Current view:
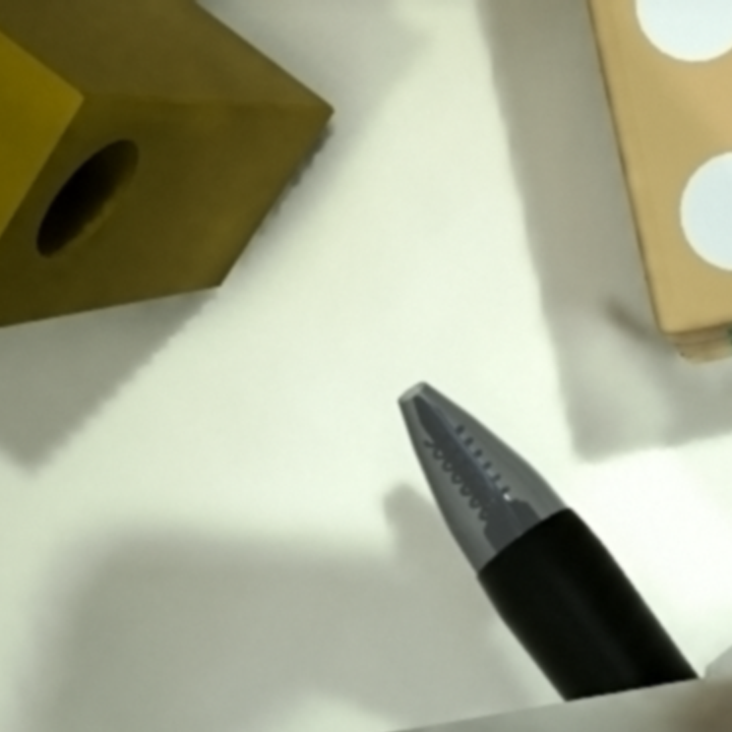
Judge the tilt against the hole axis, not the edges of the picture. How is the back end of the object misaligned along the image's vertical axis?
Tilted down

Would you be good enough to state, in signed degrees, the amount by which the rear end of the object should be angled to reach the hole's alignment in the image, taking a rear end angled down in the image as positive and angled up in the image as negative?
-15.6°

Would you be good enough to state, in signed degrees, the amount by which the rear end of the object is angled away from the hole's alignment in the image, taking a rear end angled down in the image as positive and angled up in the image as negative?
+15.6°

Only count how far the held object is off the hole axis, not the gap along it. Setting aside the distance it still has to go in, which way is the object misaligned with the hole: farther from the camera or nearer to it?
Farther

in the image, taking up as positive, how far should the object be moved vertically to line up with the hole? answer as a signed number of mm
-4.0 mm

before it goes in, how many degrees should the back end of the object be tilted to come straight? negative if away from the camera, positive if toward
-5.2°

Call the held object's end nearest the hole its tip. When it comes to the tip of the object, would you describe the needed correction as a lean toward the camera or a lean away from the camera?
Toward
